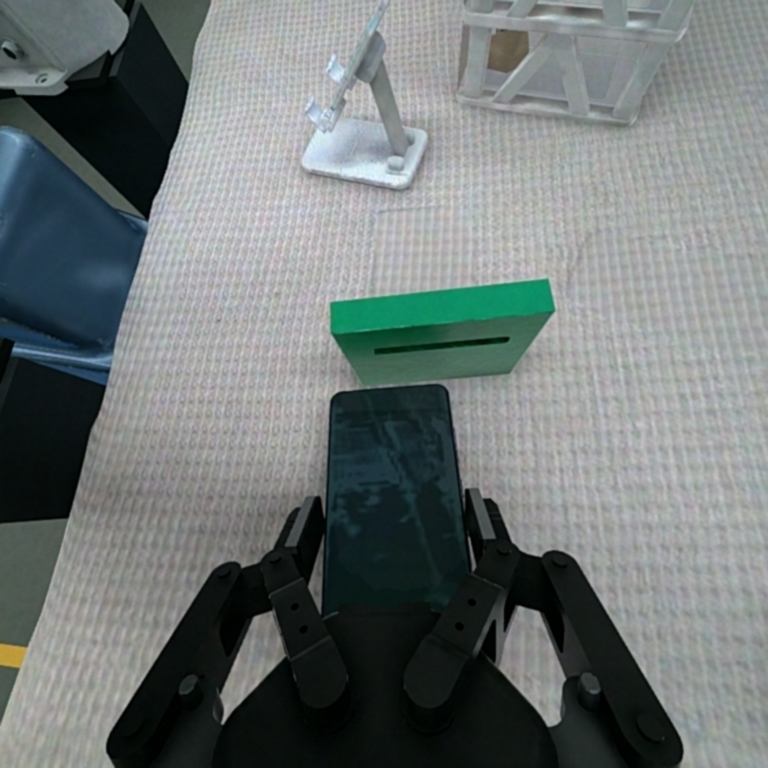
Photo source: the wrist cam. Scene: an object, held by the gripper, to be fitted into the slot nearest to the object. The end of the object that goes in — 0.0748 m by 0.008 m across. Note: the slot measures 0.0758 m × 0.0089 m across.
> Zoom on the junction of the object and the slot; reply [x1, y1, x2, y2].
[180, 100, 620, 540]
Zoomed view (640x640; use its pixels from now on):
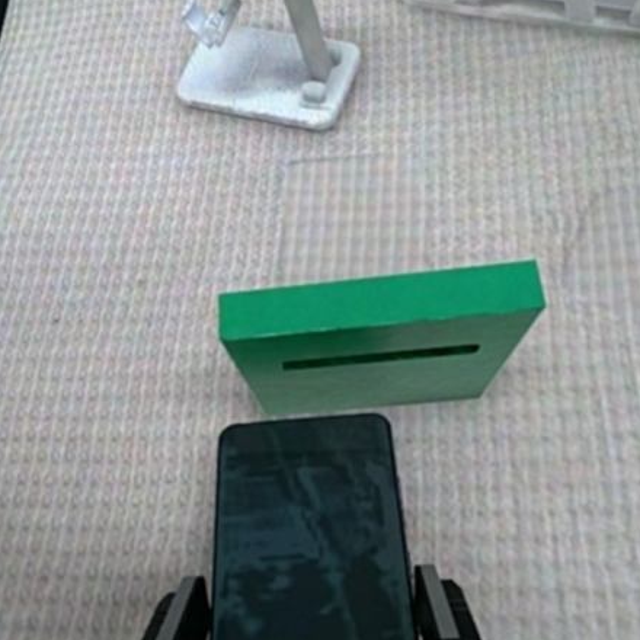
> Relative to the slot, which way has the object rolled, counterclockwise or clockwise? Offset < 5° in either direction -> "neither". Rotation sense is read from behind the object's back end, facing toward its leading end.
neither
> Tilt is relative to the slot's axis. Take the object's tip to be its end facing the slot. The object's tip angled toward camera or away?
away
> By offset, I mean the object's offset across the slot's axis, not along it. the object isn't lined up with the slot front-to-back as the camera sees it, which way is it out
back, away from the camera
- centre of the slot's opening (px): (378, 357)
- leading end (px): (303, 419)
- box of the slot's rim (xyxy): [279, 343, 481, 371]
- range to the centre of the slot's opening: 19.8 cm
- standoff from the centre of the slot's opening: 14 mm
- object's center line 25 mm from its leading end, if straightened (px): (306, 476)
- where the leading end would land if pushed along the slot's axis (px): (301, 389)
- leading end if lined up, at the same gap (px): (381, 391)
